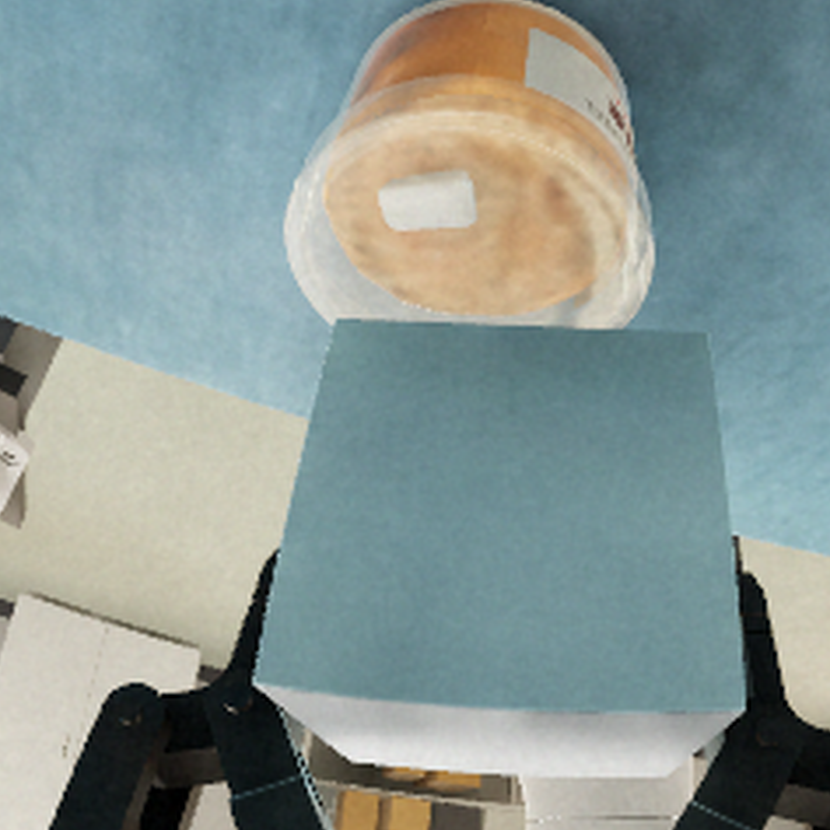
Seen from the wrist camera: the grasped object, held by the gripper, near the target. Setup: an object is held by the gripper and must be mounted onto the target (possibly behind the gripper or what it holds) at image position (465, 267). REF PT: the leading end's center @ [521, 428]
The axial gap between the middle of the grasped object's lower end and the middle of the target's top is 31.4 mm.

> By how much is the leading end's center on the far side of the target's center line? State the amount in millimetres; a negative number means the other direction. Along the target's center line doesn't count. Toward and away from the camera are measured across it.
15.8
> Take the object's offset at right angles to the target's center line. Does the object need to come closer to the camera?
Yes.
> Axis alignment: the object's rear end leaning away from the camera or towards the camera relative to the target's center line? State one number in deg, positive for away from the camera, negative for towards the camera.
1
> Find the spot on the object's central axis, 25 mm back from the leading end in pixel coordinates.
[514, 531]
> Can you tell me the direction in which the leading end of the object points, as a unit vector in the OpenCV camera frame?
[0.03, -0.76, 0.65]
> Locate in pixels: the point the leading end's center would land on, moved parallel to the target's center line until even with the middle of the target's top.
[528, 320]
